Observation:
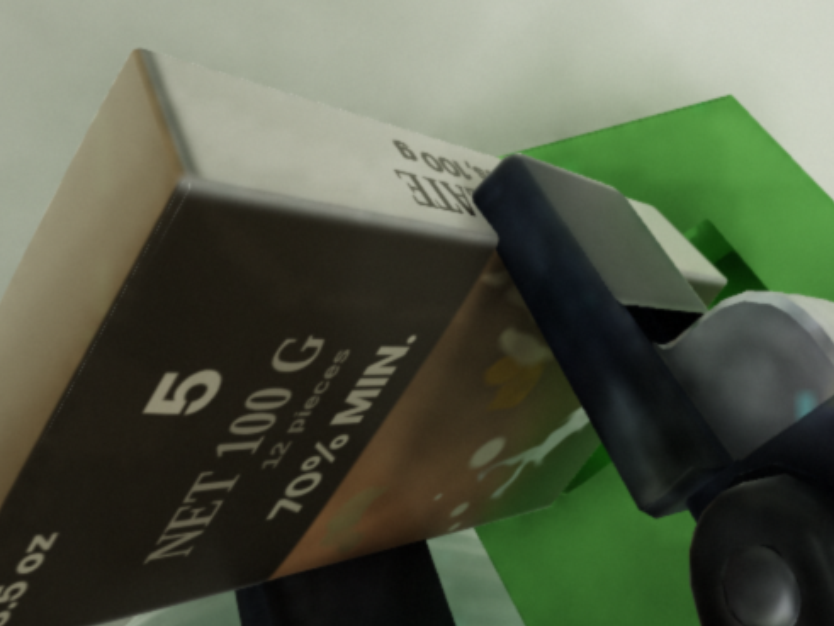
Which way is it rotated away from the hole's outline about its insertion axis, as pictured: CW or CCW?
CCW
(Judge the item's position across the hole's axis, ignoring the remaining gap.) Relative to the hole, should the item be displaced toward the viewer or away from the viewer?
Toward the viewer
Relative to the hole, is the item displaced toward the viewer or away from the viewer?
Away from the viewer
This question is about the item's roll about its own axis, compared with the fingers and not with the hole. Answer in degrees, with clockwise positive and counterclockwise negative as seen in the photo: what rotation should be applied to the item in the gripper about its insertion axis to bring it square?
+8°
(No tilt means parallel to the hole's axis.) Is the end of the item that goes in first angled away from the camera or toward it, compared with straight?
toward
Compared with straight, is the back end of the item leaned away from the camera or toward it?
Away from the camera
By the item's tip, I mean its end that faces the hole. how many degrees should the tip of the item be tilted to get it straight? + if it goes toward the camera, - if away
-14°
